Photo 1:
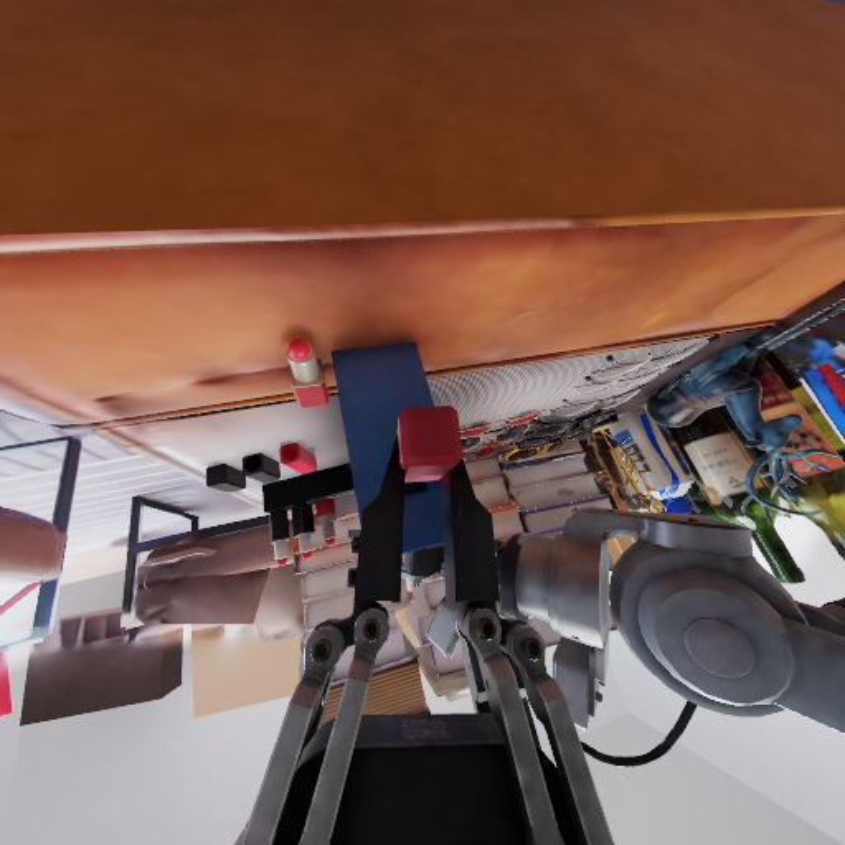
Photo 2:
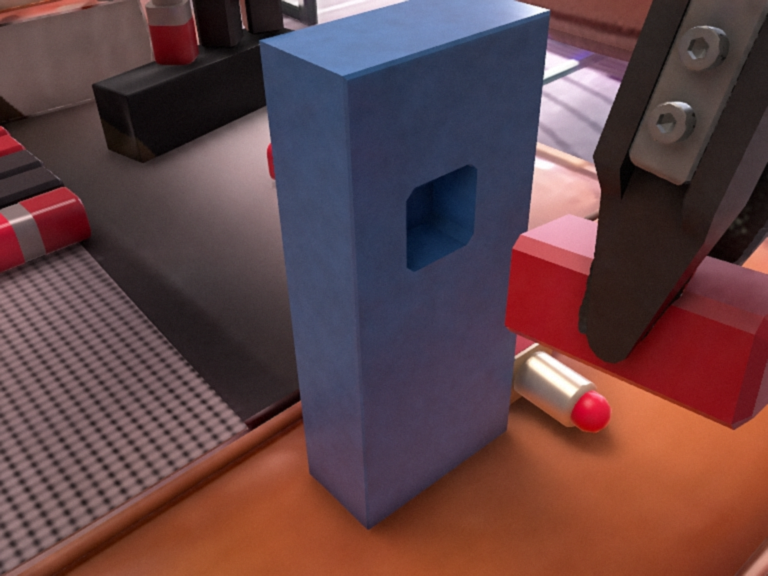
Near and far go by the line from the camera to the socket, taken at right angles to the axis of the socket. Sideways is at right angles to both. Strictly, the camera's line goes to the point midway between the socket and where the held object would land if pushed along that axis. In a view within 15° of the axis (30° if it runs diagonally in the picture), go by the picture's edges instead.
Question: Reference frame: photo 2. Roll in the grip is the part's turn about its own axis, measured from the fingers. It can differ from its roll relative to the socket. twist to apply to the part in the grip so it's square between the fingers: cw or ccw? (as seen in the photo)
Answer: cw
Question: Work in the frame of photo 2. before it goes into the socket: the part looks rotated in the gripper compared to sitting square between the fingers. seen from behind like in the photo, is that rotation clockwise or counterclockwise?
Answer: counterclockwise
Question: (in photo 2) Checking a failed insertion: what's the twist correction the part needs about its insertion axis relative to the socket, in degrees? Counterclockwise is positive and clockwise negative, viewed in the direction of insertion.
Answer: 8°
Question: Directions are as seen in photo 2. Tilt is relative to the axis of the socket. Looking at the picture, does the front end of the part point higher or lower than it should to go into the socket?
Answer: lower
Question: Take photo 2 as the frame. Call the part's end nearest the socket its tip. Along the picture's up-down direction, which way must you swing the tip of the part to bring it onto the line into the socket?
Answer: Upward
